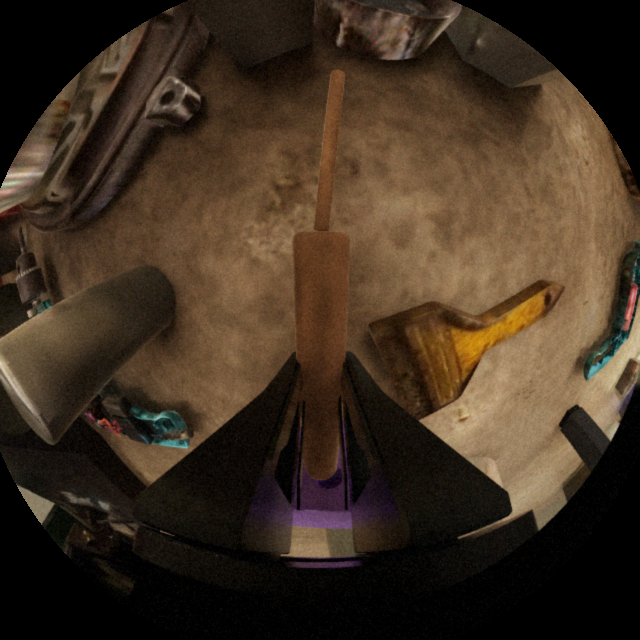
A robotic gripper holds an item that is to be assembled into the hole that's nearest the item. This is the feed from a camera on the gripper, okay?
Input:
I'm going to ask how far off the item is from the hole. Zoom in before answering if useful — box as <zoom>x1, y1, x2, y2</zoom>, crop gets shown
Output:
<zoom>250, 380, 410, 540</zoom>
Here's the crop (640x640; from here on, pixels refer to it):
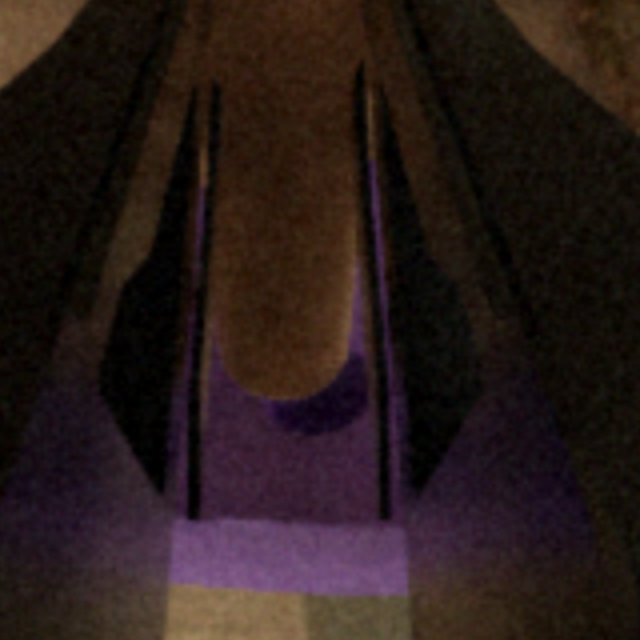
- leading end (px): [282, 354]
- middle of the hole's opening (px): [316, 387]
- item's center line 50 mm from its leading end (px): [287, 113]
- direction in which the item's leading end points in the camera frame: [-0.01, 0.93, 0.37]
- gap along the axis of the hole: 31.1 mm
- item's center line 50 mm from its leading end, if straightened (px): [226, 130]
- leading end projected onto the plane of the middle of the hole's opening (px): [304, 438]

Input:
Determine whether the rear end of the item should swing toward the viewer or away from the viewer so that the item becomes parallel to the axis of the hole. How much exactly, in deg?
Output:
toward, 1.3°

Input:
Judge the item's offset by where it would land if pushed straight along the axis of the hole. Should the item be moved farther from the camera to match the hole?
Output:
Yes

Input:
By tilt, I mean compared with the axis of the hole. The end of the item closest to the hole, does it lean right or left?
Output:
It leans left.

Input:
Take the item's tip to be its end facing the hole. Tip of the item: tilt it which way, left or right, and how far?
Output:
8.0° to the right
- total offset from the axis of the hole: 10.6 mm
